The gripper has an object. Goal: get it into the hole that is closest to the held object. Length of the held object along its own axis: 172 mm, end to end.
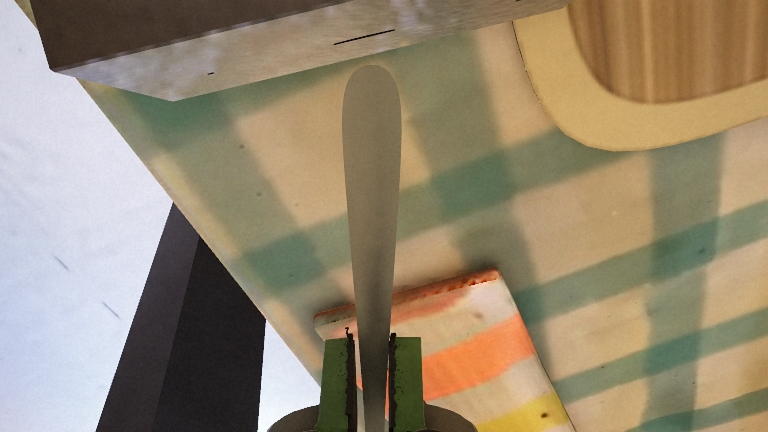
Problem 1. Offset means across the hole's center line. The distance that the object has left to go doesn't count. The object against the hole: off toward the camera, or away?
toward the camera
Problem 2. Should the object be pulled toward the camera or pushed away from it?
pushed
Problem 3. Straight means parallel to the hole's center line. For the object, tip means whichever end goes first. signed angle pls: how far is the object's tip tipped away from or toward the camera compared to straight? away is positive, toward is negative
-5.6°
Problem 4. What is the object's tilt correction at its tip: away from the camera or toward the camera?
The tip needs 5.6° away from the camera.
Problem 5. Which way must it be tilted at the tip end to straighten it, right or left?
left
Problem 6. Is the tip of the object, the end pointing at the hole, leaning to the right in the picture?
Yes
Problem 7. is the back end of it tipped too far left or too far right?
left
